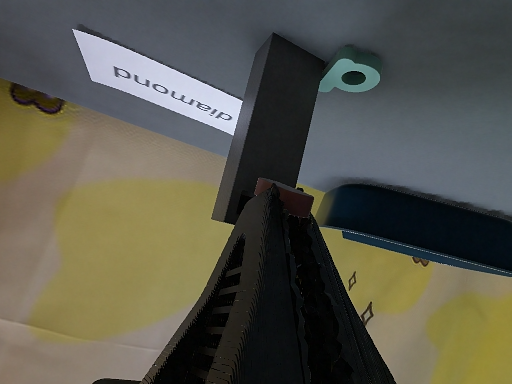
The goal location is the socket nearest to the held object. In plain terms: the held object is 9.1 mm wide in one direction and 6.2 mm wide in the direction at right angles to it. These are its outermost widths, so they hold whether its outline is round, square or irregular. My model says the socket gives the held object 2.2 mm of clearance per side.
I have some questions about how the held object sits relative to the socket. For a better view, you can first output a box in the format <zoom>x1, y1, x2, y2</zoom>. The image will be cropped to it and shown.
<zoom>190, 120, 340, 270</zoom>
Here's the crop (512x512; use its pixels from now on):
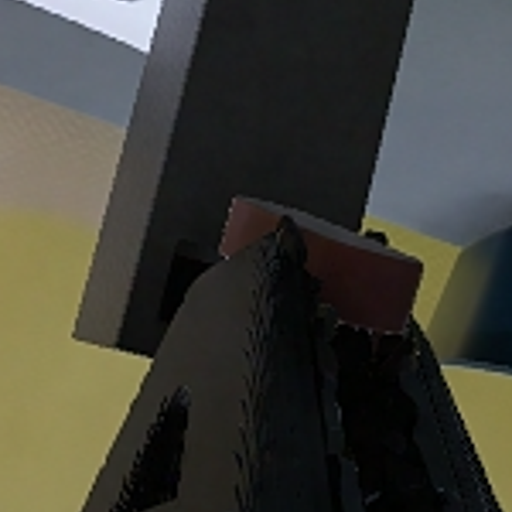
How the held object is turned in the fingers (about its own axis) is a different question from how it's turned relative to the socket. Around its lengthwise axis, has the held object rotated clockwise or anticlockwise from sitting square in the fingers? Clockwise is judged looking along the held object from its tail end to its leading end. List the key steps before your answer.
Across its leading end, its midline runs from (246, 256) to (261, 200)
Square in the fingers, that would run from (242, 255) to (264, 201)
So it's rolled about 7° anticlockwise
Answer: Anticlockwise
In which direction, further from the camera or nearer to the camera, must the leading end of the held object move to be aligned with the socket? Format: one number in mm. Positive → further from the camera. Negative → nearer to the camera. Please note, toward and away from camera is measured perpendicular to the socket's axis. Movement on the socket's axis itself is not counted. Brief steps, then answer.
Leading end at (253, 228), socket at (215, 292)
Gap along the axis ≈ 20.9 mm
Pushed straight in, it lands at (183, 235)
Its miss has a component of 31.4 px nearer to the camera
Scale that way ≈ 7.31 px/mm
Offset = 31.4 / 7.31 = 4.3 mm
Answer: 4.3
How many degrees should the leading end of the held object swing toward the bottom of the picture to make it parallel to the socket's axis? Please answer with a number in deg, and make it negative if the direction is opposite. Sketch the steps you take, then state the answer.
Leading end at (253, 228)
20 mm back along its center line: (335, 269)
If it were straight, that would be at (351, 218)
The difference has a component of 50.6 px toward the bottom of the picture
At about 11.52 px/mm, that's 50.6 / 11.52 = 4.4 mm
Its tail end leans asin(4.4 / 20) = 13° that way, so its leading end points toward the top of the picture
Answer: 13
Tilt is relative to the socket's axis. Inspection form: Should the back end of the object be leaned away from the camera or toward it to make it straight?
The back end should be leaned 4° away from the camera.
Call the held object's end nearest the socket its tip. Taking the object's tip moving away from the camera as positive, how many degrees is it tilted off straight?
4°
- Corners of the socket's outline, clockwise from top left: (177, 237), (271, 266), (251, 345), (156, 319)
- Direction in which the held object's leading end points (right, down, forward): [-0.33, -0.20, 0.92]
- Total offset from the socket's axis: 8.5 mm
